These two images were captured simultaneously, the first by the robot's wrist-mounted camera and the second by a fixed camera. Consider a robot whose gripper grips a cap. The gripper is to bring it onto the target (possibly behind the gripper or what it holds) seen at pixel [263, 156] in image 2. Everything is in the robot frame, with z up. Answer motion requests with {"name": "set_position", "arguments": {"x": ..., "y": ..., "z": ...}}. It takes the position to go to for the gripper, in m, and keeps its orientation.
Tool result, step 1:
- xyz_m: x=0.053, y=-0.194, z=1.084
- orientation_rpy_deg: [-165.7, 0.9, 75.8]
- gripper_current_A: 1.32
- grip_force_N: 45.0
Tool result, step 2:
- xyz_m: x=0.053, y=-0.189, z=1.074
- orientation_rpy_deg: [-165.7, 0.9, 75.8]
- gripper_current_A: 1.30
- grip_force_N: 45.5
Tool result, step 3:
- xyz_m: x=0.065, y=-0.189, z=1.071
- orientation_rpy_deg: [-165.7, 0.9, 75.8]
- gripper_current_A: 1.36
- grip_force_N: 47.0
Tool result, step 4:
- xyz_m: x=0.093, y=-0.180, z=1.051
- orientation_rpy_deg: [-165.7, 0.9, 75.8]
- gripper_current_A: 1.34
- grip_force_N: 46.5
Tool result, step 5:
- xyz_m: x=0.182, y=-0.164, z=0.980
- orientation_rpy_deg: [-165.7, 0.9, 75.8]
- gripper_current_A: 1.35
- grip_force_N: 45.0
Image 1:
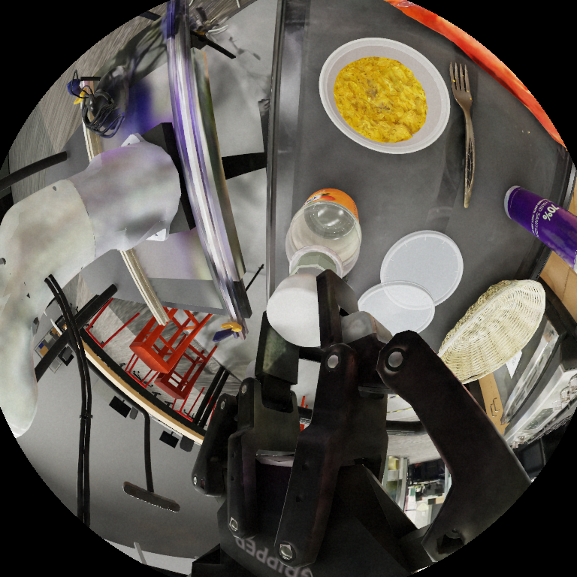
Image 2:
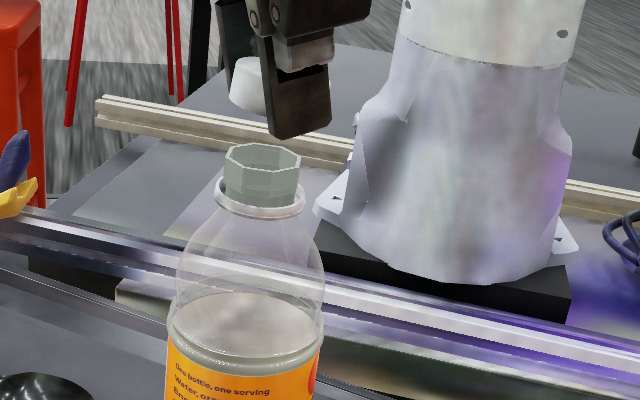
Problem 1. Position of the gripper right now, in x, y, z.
x=0.182, y=-0.164, z=0.980

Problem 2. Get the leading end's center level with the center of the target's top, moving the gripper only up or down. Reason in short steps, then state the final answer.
Now at x=0.182, y=-0.164, z=0.980
Move by x=0.000, y=0.000, z=-0.020
x: 0.182 + 0.000 = 0.182
y: -0.164 + 0.000 = -0.164
z: 0.980 - 0.020 = 0.960
Answer: {"name": "set_position", "arguments": {"x": 0.182, "y": -0.164, "z": 0.960}}

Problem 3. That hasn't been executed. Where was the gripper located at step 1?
x=0.053, y=-0.194, z=1.084
